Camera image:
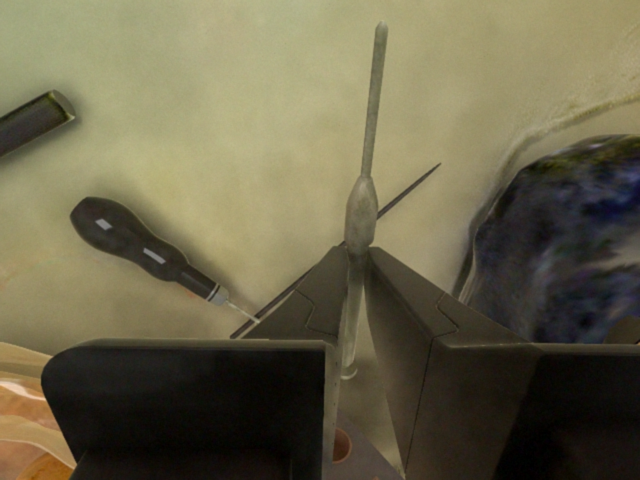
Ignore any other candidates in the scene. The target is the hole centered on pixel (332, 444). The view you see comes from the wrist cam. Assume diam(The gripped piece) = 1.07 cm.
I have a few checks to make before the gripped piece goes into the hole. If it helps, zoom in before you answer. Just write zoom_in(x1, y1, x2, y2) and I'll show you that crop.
zoom_in(250, 250, 480, 480)
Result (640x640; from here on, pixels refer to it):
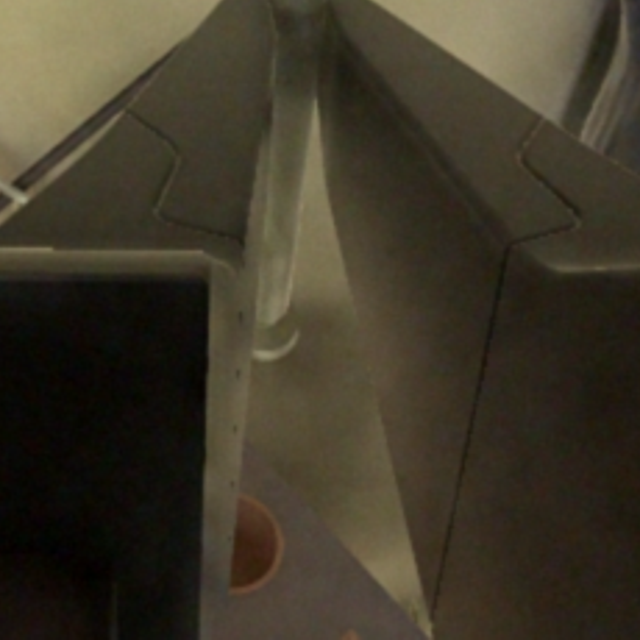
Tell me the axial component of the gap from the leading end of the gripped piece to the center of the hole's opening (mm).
28.4 mm
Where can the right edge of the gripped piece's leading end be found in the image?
[296, 337]
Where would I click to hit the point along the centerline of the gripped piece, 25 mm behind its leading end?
[272, 231]
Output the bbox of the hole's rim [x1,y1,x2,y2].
[180, 496, 277, 588]
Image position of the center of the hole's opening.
[228, 540]
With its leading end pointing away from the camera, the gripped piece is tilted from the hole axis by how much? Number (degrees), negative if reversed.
16
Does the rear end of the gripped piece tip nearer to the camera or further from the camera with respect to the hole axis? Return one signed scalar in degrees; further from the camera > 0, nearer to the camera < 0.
-16
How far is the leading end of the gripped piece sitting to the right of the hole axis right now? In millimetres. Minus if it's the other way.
1.5
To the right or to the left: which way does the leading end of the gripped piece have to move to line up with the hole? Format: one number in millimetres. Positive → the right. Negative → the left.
-1.5
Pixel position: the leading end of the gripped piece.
[261, 332]
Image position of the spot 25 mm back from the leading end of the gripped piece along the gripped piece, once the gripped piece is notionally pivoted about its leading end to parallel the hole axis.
[276, 193]
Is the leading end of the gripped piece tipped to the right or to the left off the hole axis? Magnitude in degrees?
0°
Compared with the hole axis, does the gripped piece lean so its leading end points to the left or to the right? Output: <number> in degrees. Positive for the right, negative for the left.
0
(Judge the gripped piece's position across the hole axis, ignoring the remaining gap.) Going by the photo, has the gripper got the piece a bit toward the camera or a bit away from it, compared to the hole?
A bit away from the camera, 12.7 mm.
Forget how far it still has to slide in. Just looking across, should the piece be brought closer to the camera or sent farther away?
closer
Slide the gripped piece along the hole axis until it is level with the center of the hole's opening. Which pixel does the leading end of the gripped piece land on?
[246, 466]
